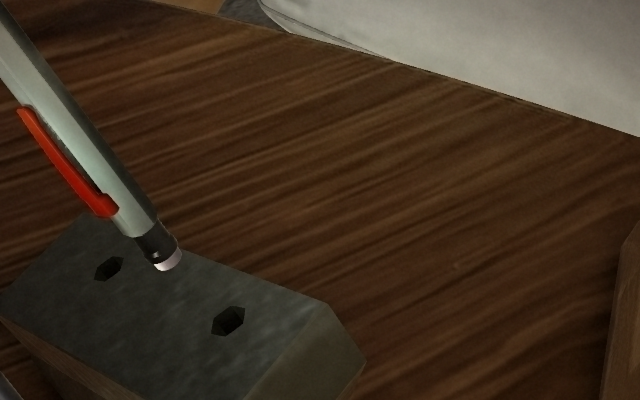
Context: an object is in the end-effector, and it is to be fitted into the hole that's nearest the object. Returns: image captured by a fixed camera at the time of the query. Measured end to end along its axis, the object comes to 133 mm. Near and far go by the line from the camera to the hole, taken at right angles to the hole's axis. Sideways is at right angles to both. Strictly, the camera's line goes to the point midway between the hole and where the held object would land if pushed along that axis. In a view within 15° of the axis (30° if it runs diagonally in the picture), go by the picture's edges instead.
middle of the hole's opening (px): [228, 320]
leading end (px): [170, 261]
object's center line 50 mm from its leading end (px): [37, 87]
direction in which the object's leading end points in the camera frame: [0.44, 0.70, 0.56]
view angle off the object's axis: 58 deg
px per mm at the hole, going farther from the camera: 2.6
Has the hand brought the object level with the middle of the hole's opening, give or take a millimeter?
no
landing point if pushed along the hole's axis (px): [217, 322]
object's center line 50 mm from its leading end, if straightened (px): [35, 88]
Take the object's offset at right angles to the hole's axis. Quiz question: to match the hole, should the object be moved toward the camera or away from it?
Toward it
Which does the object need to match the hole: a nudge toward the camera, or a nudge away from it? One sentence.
It needs a nudge toward the camera.
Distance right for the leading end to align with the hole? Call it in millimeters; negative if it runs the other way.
2.0
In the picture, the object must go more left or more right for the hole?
More right
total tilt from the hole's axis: 1 deg
